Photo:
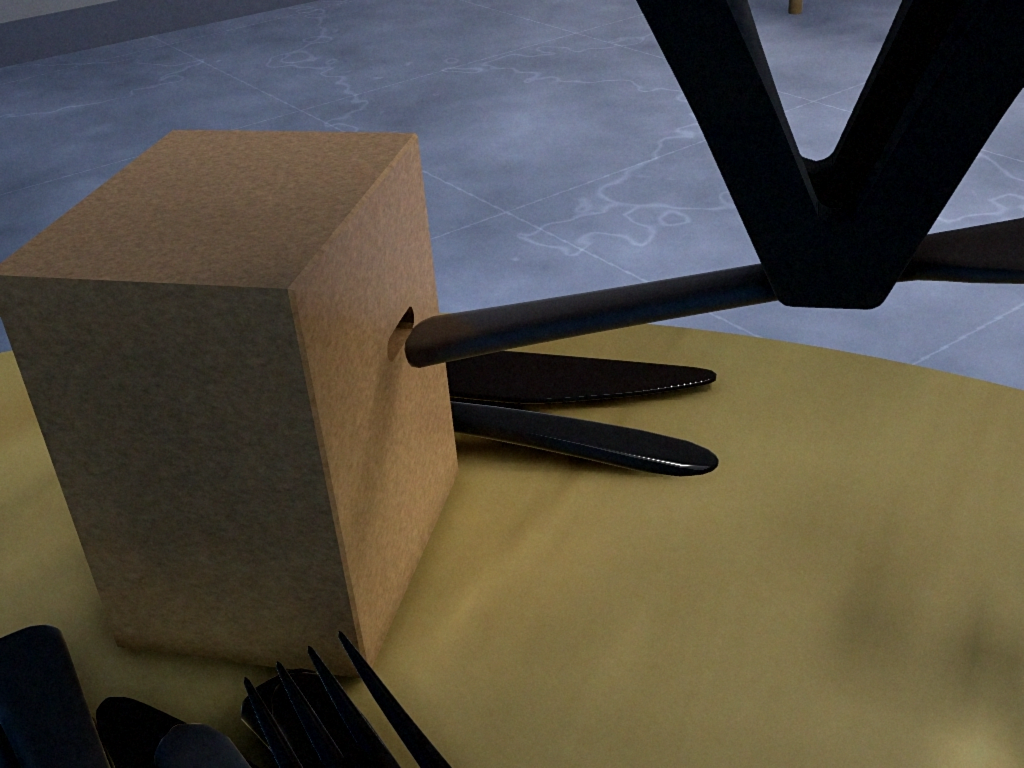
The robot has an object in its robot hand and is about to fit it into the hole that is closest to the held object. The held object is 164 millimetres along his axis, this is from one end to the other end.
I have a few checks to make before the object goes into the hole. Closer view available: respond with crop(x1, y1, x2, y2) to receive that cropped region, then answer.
crop(290, 210, 770, 690)
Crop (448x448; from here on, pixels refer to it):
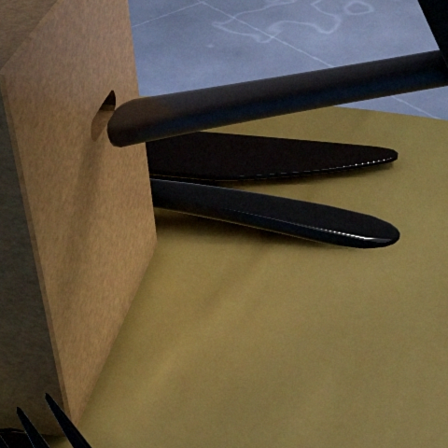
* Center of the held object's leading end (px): [115, 124]
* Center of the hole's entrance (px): [103, 115]
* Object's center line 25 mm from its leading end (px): [245, 102]
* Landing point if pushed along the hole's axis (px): [94, 123]
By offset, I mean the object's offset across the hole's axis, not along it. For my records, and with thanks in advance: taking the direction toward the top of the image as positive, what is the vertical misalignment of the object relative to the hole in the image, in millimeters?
-2 mm
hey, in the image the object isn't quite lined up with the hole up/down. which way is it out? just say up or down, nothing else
down
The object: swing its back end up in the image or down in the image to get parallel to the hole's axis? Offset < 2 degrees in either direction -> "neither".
Down
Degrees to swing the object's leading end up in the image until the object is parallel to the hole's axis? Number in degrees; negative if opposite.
12
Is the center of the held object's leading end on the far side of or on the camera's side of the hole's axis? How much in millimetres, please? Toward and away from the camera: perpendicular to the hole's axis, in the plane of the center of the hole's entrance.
5 mm to the camera's side
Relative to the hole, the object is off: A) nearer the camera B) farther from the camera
A
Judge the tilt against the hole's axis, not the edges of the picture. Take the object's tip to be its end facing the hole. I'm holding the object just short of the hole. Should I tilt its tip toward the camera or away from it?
Toward the camera.
